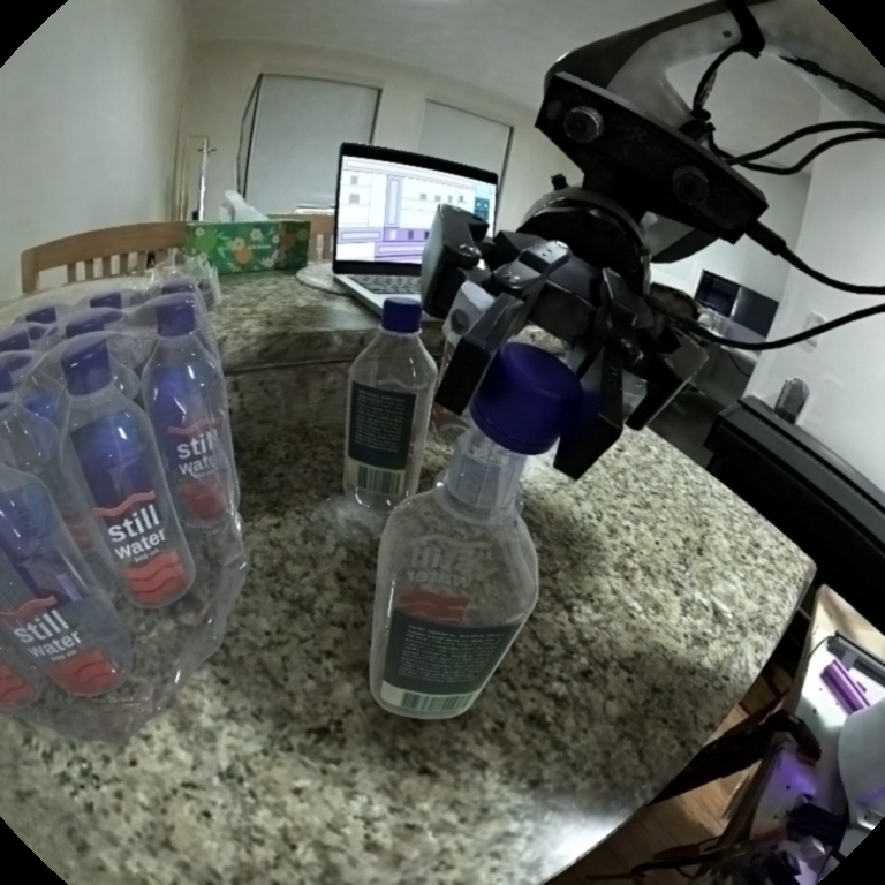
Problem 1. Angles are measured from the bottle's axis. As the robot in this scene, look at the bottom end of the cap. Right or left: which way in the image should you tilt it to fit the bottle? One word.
right
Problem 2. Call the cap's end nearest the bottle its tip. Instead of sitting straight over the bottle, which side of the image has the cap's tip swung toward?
Left
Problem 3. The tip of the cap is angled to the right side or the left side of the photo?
It is angled to the left side.
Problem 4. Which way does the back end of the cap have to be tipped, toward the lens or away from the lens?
Away from the lens
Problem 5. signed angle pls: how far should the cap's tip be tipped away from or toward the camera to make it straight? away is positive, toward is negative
-8°
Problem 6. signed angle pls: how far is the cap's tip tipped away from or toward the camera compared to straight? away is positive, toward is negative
+8°
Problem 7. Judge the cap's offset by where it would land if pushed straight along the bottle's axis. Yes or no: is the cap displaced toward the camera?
Yes
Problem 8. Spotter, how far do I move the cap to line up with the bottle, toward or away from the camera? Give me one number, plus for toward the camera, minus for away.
-1.9 mm
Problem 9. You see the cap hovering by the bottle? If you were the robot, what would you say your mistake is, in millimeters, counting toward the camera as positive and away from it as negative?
+1.9 mm
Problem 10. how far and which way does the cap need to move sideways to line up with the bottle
3.9 mm left
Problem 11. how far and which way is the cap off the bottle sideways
3.9 mm right
